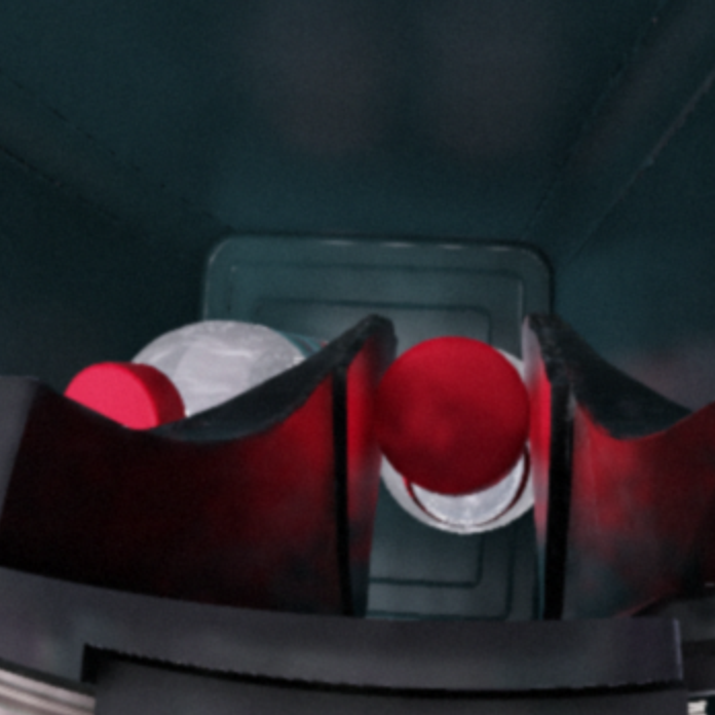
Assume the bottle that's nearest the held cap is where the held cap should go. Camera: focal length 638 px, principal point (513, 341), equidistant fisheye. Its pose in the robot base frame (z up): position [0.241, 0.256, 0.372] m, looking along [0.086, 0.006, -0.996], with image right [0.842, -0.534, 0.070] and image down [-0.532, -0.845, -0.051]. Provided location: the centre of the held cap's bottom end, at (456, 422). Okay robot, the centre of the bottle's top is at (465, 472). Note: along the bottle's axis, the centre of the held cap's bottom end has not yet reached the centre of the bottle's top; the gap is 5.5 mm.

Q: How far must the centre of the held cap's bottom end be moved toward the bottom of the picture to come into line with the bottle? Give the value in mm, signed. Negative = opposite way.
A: 11.6

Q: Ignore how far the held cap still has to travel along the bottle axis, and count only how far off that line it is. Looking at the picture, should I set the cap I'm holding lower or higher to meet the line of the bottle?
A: lower

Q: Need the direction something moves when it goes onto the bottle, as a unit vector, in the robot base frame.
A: [0.00, 0.00, -1.00]

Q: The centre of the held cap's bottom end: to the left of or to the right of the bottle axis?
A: Left

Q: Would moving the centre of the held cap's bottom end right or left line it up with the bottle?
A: Right

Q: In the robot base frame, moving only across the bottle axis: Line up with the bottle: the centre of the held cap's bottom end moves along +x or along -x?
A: -x

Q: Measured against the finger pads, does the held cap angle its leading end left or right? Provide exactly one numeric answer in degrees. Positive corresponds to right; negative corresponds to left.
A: 1

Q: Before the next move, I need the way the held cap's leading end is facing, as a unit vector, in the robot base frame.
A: [-0.06, -0.23, -0.97]

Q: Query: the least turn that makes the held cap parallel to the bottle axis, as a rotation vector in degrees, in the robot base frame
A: [13, -4, 0]

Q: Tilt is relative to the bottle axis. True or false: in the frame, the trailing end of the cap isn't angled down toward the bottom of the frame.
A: True
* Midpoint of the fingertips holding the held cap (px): (455, 299)
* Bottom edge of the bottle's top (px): (465, 526)
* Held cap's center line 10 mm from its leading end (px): (451, 414)
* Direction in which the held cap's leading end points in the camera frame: [0.00, 0.27, 0.96]
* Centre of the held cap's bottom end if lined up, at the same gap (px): (465, 476)
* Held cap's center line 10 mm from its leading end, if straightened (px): (455, 426)
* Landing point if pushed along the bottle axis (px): (456, 420)
